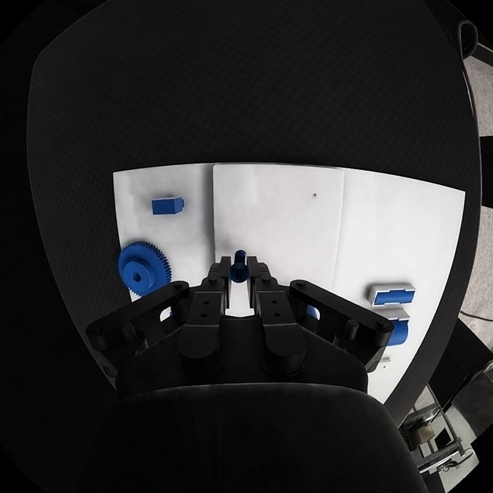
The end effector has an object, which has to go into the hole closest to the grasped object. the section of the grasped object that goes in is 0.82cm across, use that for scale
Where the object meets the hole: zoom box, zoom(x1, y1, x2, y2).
zoom(210, 190, 310, 290)
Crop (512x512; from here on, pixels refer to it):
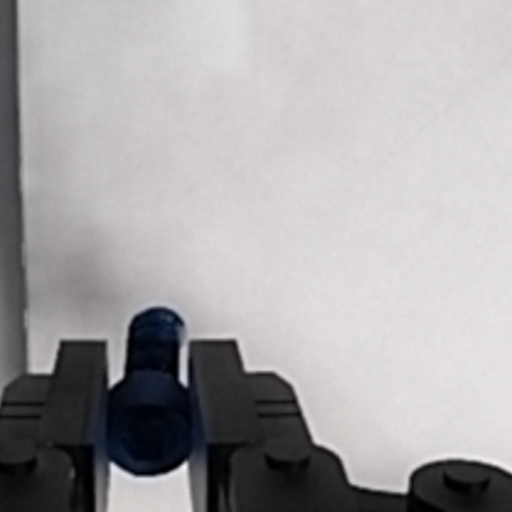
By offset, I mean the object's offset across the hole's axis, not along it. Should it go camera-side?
No.
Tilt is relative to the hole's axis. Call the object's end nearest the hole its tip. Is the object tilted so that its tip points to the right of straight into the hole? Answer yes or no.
no
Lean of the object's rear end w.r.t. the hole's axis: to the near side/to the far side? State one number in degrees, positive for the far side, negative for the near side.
10
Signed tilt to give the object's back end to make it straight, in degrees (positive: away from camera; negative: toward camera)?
-10°
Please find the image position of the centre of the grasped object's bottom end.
[154, 329]
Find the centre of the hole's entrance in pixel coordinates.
[158, 332]
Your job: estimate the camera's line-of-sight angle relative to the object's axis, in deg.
32
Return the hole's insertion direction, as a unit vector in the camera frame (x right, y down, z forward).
[0.10, -0.31, 0.95]
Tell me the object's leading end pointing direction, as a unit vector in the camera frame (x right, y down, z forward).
[0.01, -0.50, 0.86]
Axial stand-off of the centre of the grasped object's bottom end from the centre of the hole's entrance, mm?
11.0 mm
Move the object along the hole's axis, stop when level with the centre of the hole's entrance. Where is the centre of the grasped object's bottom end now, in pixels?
[162, 306]
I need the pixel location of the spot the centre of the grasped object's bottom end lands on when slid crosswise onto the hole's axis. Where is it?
[150, 356]
